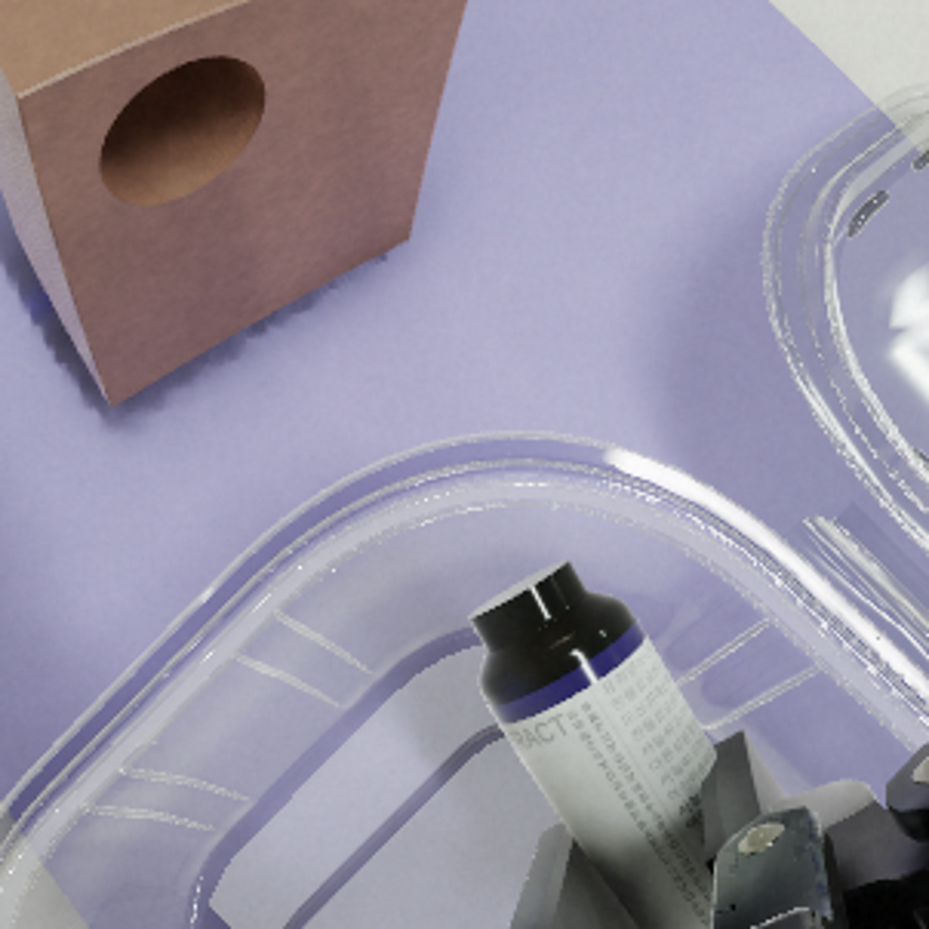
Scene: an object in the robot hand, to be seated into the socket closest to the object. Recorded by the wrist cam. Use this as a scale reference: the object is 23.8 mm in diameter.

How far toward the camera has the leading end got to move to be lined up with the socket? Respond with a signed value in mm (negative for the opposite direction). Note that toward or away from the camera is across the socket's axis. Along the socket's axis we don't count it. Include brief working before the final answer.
Leading end at (518, 588), socket at (184, 133)
Gap along the axis ≈ 79.5 mm
Pushed straight in, it lands at (217, 187)
Its miss has a component of 62.4 px away from the camera
Scale that way ≈ 3.84 px/mm
Offset = 62.4 / 3.84 = 16.2 mm
Final answer: 16.2
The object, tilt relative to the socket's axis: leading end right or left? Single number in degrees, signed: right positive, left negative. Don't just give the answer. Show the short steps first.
Leading end at (518, 588)
50 mm back along its center line: (698, 878)
If it were straight, that would be at (755, 863)
The difference has a component of 54.5 px left
At about 6.96 px/mm, that's 54.5 / 6.96 = 7.8 mm
Its rear end leans asin(7.8 / 50) = 9° that way, so its leading end points right
Final answer: 9
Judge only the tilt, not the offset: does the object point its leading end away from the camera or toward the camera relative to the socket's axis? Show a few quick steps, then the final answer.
If it were straight, the object would be seen about 85° from end-on
It's seen about 95° from end-on
Its rear end leans 95 - 85 = 10° away from the camera, so its leading end points toward the camera
Final answer: Toward
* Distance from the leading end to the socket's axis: 16.3 mm
